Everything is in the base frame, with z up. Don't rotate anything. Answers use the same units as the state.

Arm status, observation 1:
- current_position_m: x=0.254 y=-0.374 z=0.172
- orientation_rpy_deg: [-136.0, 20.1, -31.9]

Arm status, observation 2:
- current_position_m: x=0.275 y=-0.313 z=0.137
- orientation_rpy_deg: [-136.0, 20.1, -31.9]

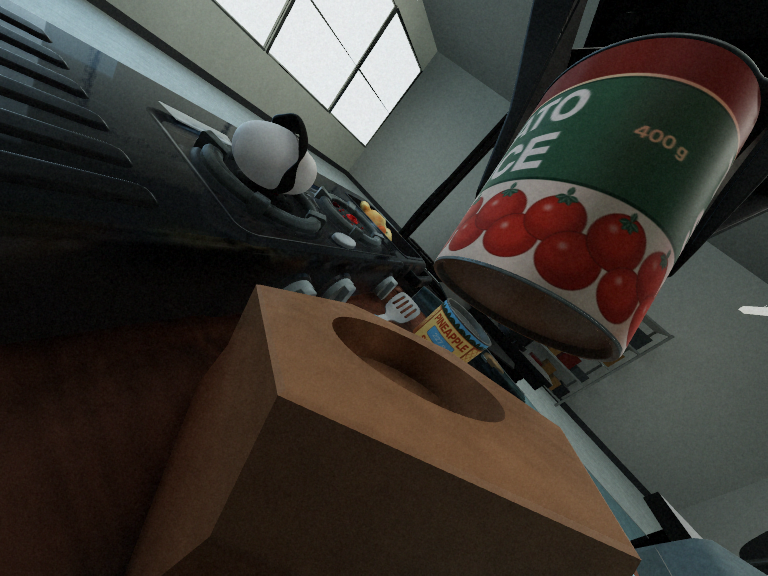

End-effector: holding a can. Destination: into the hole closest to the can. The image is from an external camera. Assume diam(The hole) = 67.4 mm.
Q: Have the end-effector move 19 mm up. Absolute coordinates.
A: x=0.275 y=-0.313 z=0.156
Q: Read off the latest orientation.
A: [-136.0, 20.1, -31.9]
